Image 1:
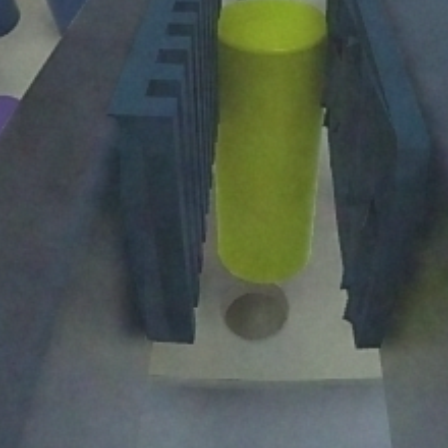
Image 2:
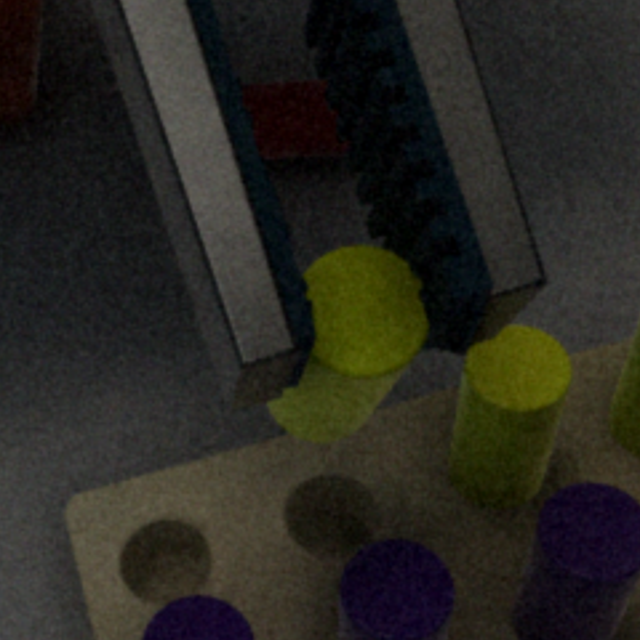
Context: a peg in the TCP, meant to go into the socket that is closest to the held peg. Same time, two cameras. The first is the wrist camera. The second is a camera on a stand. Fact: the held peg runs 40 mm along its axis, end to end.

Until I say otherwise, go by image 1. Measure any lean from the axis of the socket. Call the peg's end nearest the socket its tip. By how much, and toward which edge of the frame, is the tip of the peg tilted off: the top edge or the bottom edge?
21° toward the bottom edge
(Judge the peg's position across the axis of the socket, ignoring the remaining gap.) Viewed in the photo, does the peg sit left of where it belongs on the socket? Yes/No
No
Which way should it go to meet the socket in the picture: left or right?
Left
